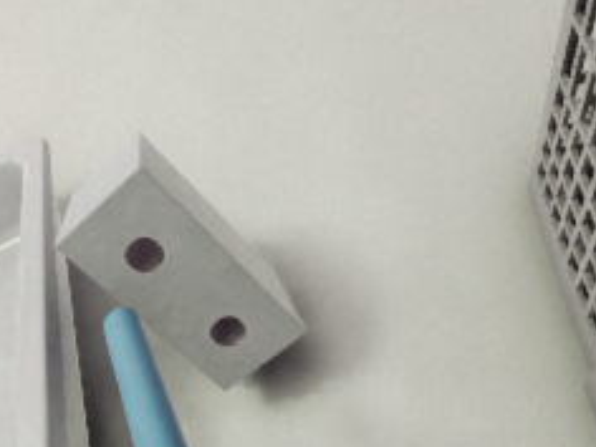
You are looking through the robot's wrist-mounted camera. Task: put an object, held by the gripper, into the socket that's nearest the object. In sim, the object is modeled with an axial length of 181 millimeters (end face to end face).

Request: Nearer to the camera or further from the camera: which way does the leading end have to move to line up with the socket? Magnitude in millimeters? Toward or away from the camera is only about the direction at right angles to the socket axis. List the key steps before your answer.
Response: Leading end at (120, 320), socket at (144, 255)
Gap along the axis ≈ 15.0 mm
Pushed straight in, it lands at (122, 285)
Its miss has a component of 30.7 px further from the camera
Scale that way ≈ 3.73 px/mm
Offset = 30.7 / 3.73 = 8.2 mm
Final answer: 8.2 mm nearer

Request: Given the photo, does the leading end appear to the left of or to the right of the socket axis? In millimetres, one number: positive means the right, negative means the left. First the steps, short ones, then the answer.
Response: Leading end at (120, 320), socket at (144, 255)
Gap along the axis ≈ 15.0 mm
Pushed straight in, it lands at (122, 285)
Its miss has a component of 21.0 px to the left
Scale that way ≈ 4.22 px/mm
Offset = 21.0 / 4.22 = 5.0 mm
Final answer: -5.0
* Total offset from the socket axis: 9.6 mm
